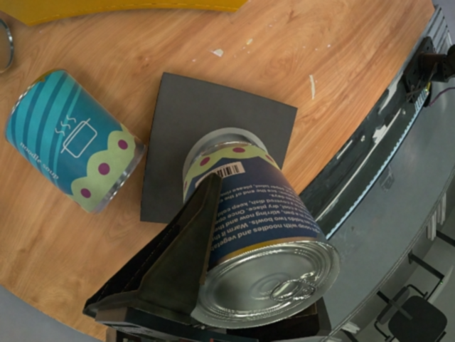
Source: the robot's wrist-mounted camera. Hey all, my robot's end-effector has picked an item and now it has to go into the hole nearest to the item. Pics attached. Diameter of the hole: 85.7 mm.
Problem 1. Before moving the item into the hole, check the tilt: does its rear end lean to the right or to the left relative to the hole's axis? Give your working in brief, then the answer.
Leading end at (232, 184)
50 mm back along its center line: (244, 222)
If it were straight, that would be at (255, 209)
The difference has a component of 10.2 px to the left
At about 1.32 px/mm, that's 10.2 / 1.32 = 7.7 mm
Its rear end leans asin(7.7 / 50) = 9° that way, so its leading end points to the right
=> left
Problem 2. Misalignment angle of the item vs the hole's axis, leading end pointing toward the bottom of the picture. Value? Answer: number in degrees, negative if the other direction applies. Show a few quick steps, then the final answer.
Leading end at (232, 184)
50 mm back along its center line: (244, 222)
If it were straight, that would be at (255, 209)
The difference has a component of 11.9 px toward the bottom of the picture
At about 1.23 px/mm, that's 11.9 / 1.23 = 9.7 mm
Its rear end leans asin(9.7 / 50) = 11° that way, so its leading end points toward the top of the picture
=> -11
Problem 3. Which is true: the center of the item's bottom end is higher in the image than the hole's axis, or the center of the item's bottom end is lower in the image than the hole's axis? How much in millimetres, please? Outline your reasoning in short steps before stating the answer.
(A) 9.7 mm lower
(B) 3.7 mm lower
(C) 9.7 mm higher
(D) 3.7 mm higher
Leading end at (232, 184), hole at (229, 174)
Gap along the axis ≈ 36.9 mm
Pushed straight in, it lands at (220, 171)
Its miss has a component of 3.4 px toward the top of the picture
Scale that way ≈ 0.92 px/mm
Offset = 3.4 / 0.92 = 3.7 mm
=> D
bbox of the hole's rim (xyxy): [188, 133, 265, 210]
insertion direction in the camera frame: [-0.31, -0.30, 0.90]
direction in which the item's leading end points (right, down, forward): [-0.16, -0.49, 0.86]
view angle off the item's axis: 34°
